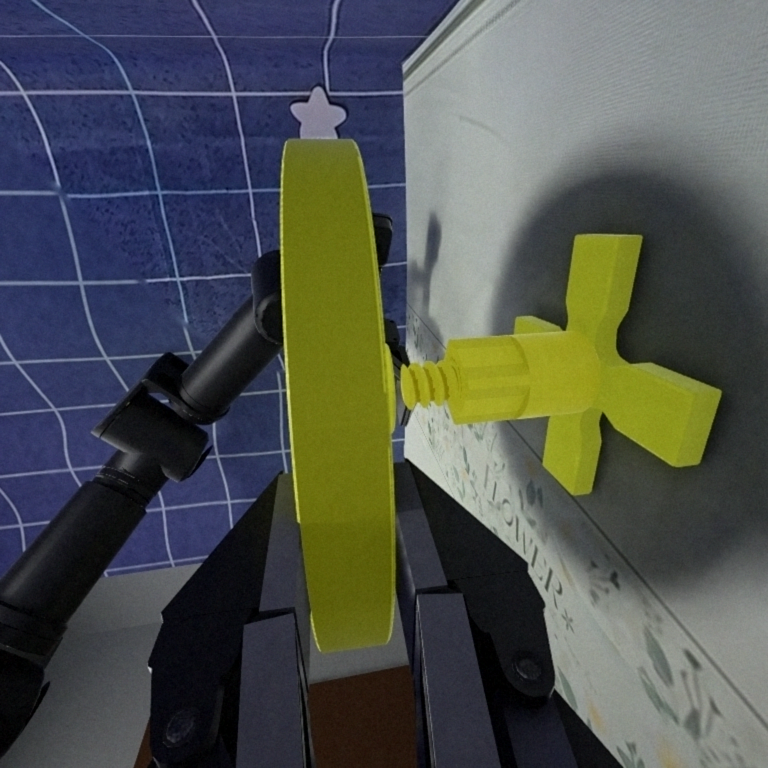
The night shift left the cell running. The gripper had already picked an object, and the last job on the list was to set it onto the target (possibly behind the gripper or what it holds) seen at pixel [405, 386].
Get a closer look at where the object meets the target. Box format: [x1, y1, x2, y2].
[280, 310, 440, 470]
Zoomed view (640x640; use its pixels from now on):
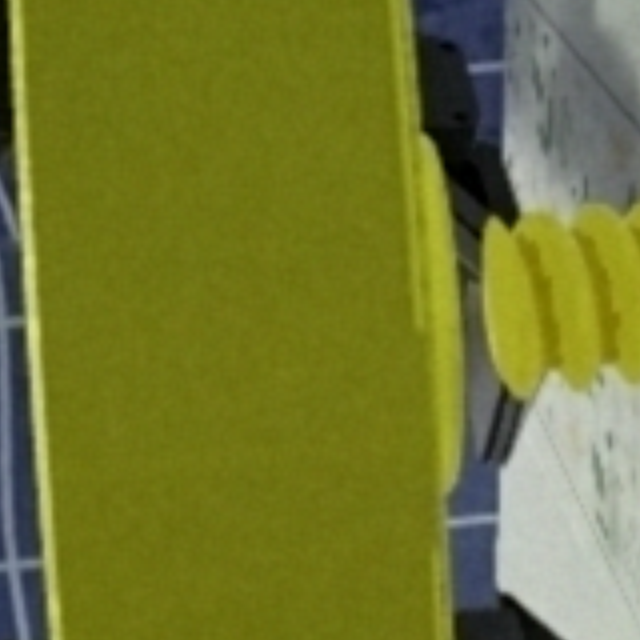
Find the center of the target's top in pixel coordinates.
[500, 306]
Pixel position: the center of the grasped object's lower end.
[434, 313]
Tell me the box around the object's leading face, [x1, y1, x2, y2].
[410, 133, 464, 494]
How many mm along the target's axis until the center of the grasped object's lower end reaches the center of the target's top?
8.3 mm
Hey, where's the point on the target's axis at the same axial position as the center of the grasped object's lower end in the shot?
[430, 312]
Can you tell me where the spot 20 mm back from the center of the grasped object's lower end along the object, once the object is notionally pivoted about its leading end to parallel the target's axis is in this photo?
[259, 329]
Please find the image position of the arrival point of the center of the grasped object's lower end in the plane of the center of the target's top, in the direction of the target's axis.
[505, 307]
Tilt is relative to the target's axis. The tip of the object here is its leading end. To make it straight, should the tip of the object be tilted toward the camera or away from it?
The tip should be tilted 2° away from the camera.
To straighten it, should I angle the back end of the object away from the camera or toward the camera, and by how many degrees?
Toward the camera, 2 degrees
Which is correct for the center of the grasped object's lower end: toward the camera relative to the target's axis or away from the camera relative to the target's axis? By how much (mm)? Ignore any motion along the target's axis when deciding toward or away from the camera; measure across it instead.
Unclear from this view: somewhere between 9.0 mm toward and 2.0 mm away. A closer look or another angle would help.
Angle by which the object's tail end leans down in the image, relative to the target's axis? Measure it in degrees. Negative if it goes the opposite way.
-1
